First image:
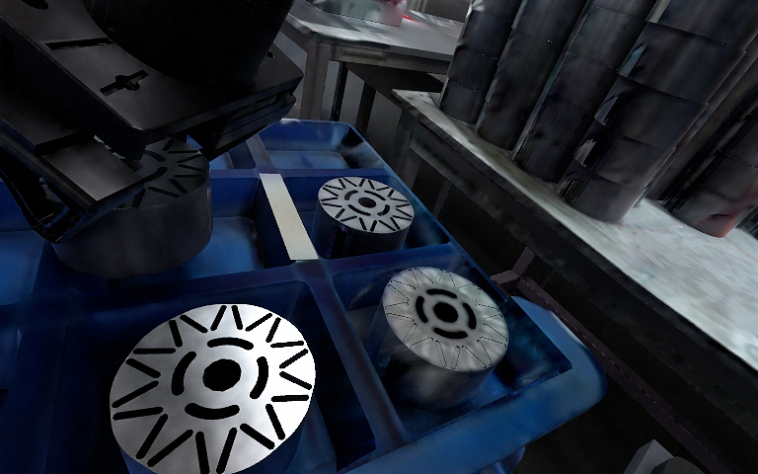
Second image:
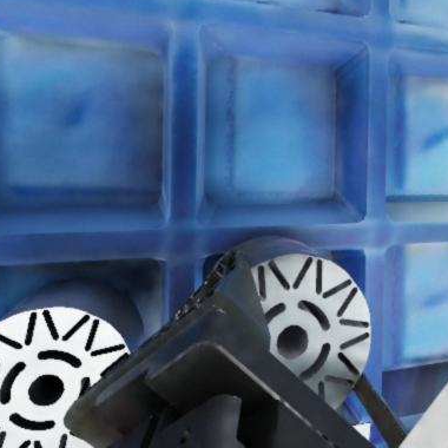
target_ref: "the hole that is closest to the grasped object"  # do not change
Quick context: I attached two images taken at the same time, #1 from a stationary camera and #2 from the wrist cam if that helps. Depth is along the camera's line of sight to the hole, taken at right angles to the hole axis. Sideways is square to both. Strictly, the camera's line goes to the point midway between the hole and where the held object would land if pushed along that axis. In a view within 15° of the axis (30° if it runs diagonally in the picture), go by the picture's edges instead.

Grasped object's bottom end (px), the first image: [139, 229]
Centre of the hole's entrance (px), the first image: [189, 221]
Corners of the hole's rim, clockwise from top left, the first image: [87, 180], [259, 177], [297, 264], [69, 296]
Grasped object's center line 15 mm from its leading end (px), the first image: [135, 207]
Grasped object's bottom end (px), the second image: [269, 304]
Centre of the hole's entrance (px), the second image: [284, 344]
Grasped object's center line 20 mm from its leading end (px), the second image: [279, 320]
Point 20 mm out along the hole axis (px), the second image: [296, 365]
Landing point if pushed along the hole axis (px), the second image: [266, 301]
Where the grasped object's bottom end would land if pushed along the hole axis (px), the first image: [141, 236]
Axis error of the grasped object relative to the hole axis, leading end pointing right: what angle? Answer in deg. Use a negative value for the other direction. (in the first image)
1
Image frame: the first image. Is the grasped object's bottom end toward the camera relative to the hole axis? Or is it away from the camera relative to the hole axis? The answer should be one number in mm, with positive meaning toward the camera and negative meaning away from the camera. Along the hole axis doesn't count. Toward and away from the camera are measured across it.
10.4
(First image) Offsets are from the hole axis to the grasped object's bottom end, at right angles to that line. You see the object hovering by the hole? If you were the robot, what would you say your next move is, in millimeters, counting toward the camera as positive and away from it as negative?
-10.4 mm
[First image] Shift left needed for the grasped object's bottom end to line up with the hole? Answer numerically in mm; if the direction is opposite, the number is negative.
-25.8
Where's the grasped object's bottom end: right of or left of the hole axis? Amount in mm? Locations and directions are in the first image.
25.8 mm left
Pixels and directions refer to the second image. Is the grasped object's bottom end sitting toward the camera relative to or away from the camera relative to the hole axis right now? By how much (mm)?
27.6 mm toward
